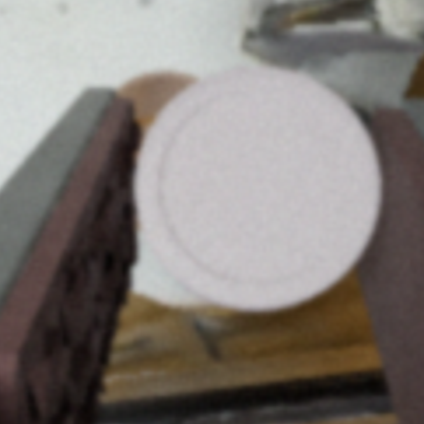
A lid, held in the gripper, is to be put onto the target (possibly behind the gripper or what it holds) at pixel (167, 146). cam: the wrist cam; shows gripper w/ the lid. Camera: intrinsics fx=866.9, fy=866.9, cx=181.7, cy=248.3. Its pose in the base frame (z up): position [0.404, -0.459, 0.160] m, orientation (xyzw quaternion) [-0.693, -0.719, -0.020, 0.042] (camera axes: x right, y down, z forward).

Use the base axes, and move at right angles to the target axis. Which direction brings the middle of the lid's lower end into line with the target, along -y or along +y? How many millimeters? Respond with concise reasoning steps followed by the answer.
Move right ≈ -6.4 mm, along [-0.04, 1.00, 0.00]
Move down in the image ≈ -9.6 mm, along [1.00, 0.04, 0.00]
y: -6.4 × 1.0 + -9.6 × 0.04 = -6.8 mm
Answer: 6.8 mm -y
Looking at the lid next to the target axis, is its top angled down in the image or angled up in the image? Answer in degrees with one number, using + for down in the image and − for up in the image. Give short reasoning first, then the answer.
Lower end at [254, 194]
10 mm back along its center line: [260, 176]
If it were straight, that would be at [273, 183]
The difference has a component of 7.2 px up in the image
At about 11.19 px/mm, that's 7.2 / 11.19 = 0.6 mm
Its top leans asin(0.6 / 10) = 3° that way, so its lower end points down in the image
Answer: -3
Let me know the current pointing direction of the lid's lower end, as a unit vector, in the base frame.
[0.06, 0.12, -0.99]
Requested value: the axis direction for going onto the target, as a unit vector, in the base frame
[0.00, 0.00, -1.00]
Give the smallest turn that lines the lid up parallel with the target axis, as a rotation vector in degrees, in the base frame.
[-7, 3, 0]
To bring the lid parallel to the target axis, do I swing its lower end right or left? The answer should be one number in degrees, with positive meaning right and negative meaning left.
-7
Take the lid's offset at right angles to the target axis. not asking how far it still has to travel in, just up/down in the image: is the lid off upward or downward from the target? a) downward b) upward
a
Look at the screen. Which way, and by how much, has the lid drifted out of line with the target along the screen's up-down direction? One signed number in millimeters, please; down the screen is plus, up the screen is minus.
+9.6 mm
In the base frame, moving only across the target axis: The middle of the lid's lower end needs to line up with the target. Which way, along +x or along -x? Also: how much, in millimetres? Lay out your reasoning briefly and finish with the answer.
Move right ≈ -6.4 mm, along [-0.04, 1.00, 0.00]
Move down in the image ≈ -9.6 mm, along [1.00, 0.04, 0.00]
x: -6.4 × -0.04 + -9.6 × 1.0 = -9.3 mm
Answer: 9.3 mm -x
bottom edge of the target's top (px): [167, 224]
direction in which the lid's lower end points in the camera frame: [0.03, 0.09, 1.00]
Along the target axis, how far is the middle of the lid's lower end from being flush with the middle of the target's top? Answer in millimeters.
Unclear from nearly end-on: roughly 28 to 42 mm. A side view would help.
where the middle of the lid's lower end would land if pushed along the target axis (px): [213, 216]
